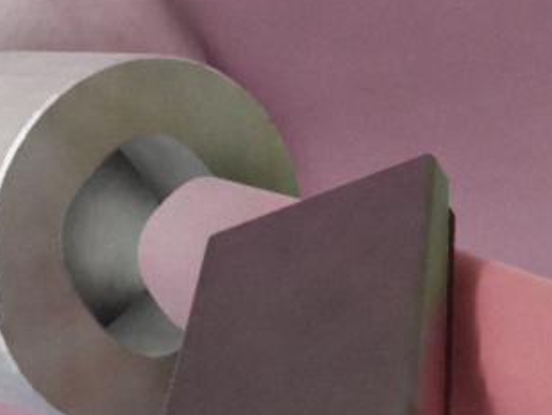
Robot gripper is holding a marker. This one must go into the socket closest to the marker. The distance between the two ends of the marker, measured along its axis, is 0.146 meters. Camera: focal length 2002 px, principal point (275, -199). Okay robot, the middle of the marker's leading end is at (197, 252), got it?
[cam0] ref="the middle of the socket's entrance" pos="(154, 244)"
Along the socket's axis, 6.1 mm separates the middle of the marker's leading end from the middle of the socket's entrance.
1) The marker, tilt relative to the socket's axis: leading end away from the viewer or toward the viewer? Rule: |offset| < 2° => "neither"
neither
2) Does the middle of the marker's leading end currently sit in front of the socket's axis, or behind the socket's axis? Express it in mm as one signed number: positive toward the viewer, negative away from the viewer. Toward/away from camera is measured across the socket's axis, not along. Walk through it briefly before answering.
Leading end at (197, 252), socket at (154, 244)
Gap along the axis ≈ 6.1 mm
Pushed straight in, it lands at (166, 247)
Its miss has a component of 13.0 px away from the viewer
Scale that way ≈ 7.96 px/mm
Offset = 13.0 / 7.96 = 1.6 mm
So: -1.6
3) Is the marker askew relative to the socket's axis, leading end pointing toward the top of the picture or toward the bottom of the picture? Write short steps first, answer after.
Leading end at (197, 252)
50 mm back along its center line: (506, 385)
If it were straight, that would be at (522, 308)
The difference has a component of 78.1 px toward the bottom of the picture
At about 12.4 px/mm, that's 78.1 / 12.4 = 6.3 mm
Its back end leans asin(6.3 / 50) = 7° that way, so its leading end points toward the top of the picture
So: up
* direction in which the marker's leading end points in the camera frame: [-0.55, -0.03, 0.84]
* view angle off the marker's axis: 34°
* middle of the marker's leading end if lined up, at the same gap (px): (185, 249)
